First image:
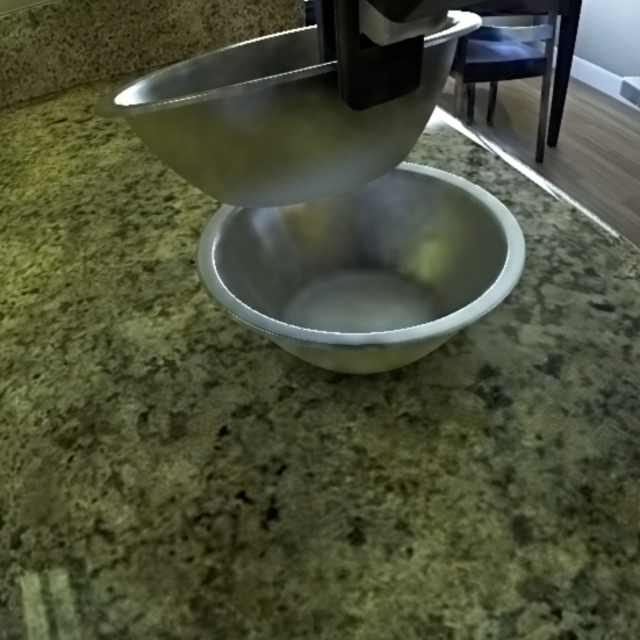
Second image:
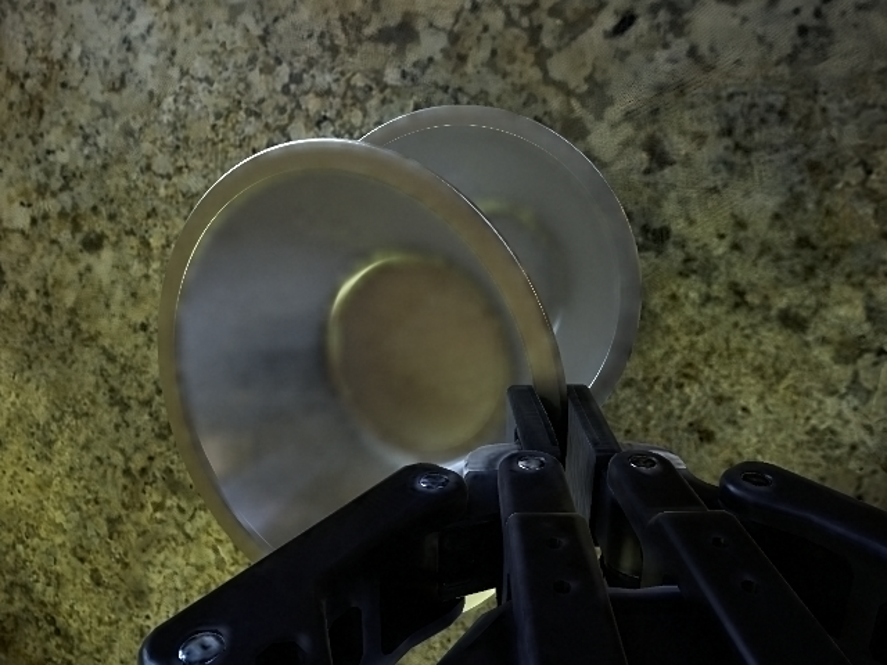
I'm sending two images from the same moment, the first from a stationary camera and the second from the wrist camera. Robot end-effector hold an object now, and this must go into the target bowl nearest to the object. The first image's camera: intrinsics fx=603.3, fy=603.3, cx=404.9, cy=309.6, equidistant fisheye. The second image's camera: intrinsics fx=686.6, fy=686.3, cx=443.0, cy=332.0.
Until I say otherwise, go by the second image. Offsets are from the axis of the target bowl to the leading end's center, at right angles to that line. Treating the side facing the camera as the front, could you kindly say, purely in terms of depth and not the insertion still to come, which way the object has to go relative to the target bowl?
Toward the front
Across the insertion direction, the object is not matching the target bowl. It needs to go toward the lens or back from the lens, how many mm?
Toward the lens, 9 mm.
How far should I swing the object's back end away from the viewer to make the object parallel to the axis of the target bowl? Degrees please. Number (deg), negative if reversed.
-13
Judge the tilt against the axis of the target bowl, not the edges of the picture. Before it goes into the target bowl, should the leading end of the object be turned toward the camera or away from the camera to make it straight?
away
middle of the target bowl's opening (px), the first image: [360, 231]
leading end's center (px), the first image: [311, 169]
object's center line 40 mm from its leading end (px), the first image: [288, 69]
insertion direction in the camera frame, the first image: [-0.02, 0.76, 0.65]
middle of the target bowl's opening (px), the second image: [451, 293]
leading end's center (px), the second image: [416, 358]
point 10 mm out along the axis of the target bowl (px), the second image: [443, 295]
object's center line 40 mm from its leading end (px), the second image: [345, 389]
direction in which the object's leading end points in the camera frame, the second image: [0.48, -0.19, 0.85]
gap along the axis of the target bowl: 34 mm
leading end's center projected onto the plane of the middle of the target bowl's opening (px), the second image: [445, 344]
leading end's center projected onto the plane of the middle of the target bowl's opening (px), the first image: [316, 243]
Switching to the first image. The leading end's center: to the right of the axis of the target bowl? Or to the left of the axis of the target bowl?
left
